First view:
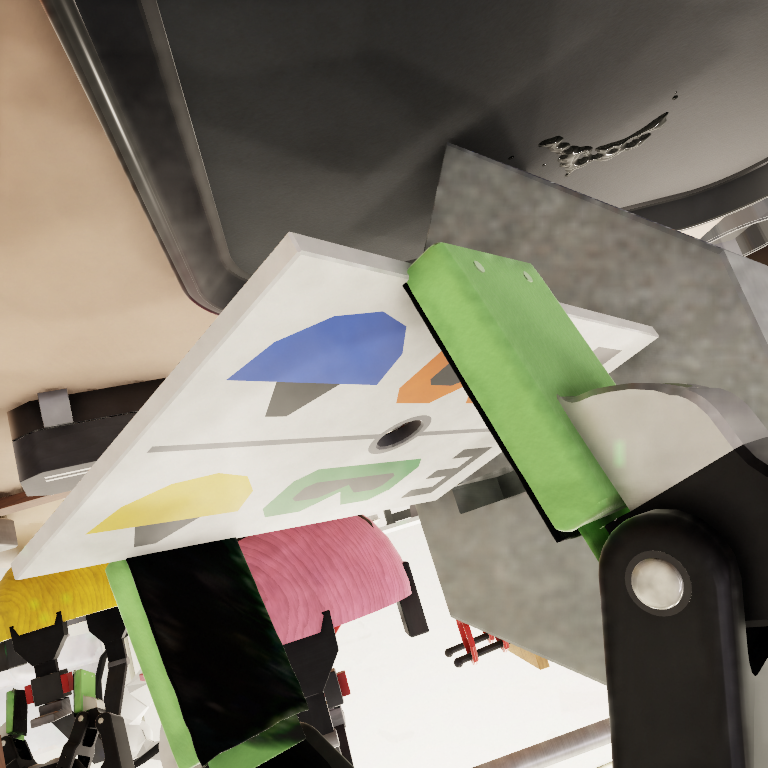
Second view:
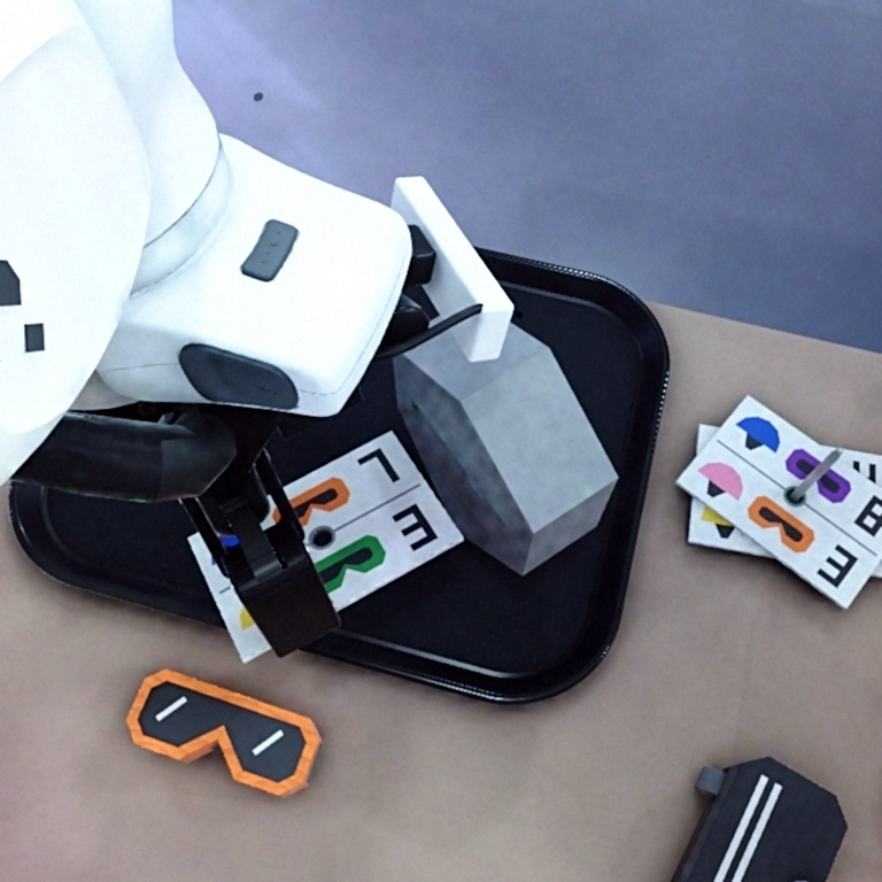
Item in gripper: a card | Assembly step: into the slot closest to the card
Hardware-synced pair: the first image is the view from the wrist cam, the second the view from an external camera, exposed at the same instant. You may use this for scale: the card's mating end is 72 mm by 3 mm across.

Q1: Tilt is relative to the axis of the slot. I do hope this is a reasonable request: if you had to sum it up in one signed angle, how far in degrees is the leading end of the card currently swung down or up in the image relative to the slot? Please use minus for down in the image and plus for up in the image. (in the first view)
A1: -2°

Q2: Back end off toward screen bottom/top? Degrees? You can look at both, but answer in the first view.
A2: Toward screen top, 2°

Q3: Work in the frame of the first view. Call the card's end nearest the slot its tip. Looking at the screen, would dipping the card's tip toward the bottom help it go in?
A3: No

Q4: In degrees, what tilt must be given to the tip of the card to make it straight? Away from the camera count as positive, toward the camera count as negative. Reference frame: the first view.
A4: -4°

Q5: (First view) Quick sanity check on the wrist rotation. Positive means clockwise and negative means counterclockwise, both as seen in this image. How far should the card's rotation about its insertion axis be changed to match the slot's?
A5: 13°

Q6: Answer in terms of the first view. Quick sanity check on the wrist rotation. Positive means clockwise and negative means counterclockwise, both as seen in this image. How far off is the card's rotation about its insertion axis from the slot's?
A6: -13°

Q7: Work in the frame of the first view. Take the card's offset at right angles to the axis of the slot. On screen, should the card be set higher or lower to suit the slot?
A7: lower

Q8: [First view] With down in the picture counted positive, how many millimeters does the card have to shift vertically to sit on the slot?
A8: 11.0 mm

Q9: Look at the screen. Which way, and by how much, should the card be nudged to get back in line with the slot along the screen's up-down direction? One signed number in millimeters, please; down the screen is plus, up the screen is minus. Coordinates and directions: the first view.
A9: +11.0 mm
